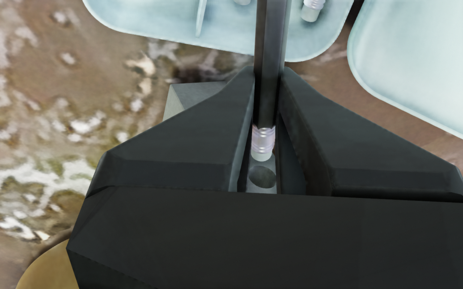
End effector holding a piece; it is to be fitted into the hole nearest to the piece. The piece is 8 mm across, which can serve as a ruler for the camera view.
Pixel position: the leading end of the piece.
[261, 154]

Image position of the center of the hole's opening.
[262, 176]

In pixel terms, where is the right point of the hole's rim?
[276, 183]

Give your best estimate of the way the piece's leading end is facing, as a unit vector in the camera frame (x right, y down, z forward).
[0.00, 0.59, 0.81]

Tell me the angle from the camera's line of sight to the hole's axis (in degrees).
47°

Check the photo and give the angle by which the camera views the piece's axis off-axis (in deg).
35°

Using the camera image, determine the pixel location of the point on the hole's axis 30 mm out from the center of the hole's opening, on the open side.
[291, 110]

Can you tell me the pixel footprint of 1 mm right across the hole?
2.9

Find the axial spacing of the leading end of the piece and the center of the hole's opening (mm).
9 mm

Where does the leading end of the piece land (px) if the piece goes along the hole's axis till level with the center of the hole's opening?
[253, 171]

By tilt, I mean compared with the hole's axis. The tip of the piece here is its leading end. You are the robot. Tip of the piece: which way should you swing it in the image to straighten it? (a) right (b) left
b

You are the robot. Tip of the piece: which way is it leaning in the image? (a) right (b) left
a

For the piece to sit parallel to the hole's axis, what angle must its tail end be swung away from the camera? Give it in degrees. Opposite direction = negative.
15

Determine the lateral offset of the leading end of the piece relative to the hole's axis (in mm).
4 mm
